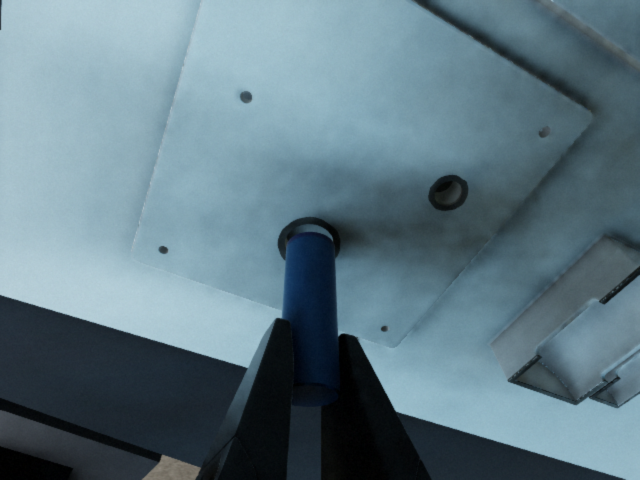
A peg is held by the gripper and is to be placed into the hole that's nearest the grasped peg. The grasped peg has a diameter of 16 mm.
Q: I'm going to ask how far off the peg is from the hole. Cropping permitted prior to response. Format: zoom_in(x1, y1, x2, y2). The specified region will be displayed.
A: zoom_in(160, 100, 460, 400)
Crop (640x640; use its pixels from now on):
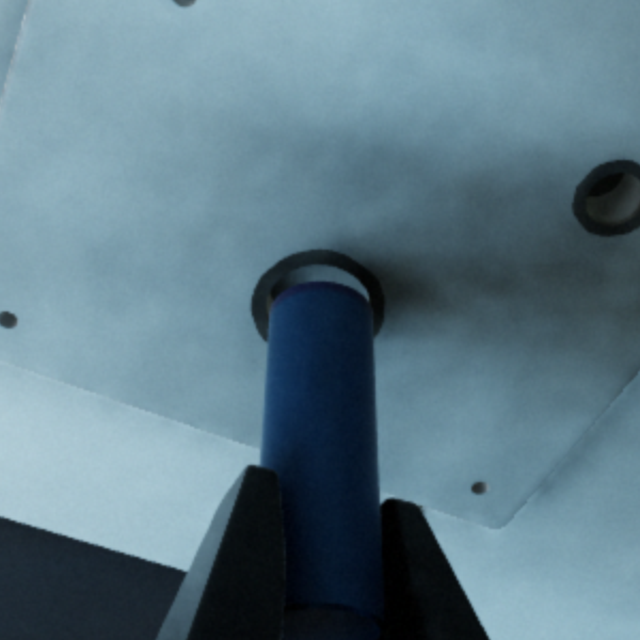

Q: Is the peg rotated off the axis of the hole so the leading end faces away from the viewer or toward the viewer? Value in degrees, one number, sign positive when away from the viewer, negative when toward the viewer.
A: -16

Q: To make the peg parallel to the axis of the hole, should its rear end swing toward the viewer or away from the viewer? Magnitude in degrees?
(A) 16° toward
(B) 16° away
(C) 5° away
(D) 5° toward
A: A

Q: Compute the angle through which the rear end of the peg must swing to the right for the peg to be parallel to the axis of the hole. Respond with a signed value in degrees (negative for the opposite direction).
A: 0

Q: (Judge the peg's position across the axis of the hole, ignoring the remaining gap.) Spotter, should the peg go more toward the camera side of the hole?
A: No

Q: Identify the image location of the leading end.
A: [321, 313]

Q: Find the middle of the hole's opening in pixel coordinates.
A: [318, 310]

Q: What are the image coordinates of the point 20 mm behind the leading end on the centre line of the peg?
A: [319, 422]

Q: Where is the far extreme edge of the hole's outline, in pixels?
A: [318, 352]

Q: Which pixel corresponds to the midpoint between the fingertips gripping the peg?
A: [305, 499]

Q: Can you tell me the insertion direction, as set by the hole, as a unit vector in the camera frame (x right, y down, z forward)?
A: [-0.02, -0.55, 0.84]

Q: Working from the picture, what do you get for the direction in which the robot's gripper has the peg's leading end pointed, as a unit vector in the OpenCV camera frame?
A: [0.00, -0.75, 0.66]

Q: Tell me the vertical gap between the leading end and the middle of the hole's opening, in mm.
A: 5.1

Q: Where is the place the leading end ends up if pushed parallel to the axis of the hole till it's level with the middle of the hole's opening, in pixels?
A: [321, 295]
